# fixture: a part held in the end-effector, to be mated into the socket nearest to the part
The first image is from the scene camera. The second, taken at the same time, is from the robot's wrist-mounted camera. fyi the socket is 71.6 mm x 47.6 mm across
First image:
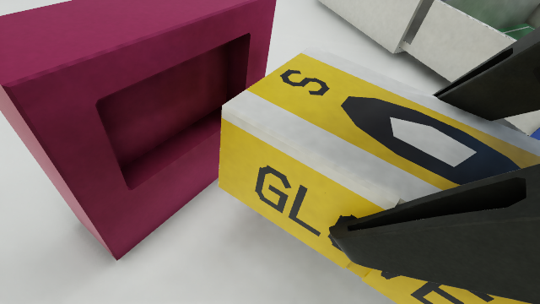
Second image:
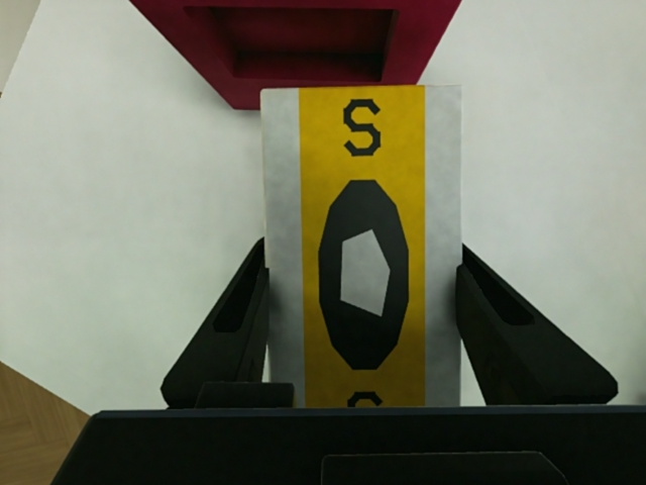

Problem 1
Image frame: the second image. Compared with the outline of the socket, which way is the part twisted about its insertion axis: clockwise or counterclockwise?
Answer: It's twisted clockwise.
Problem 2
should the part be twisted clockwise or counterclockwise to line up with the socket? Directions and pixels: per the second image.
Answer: counterclockwise
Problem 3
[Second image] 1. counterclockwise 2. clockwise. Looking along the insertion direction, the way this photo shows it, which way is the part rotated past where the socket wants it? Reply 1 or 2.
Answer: 2
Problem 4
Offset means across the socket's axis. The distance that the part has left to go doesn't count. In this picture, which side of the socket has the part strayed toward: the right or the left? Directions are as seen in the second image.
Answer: It has strayed toward the right.
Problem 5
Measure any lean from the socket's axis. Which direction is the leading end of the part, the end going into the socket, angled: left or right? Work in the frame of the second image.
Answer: left
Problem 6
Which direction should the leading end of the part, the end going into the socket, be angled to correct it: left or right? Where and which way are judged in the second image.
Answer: right
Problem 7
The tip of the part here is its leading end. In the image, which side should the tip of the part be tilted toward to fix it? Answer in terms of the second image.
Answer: Right
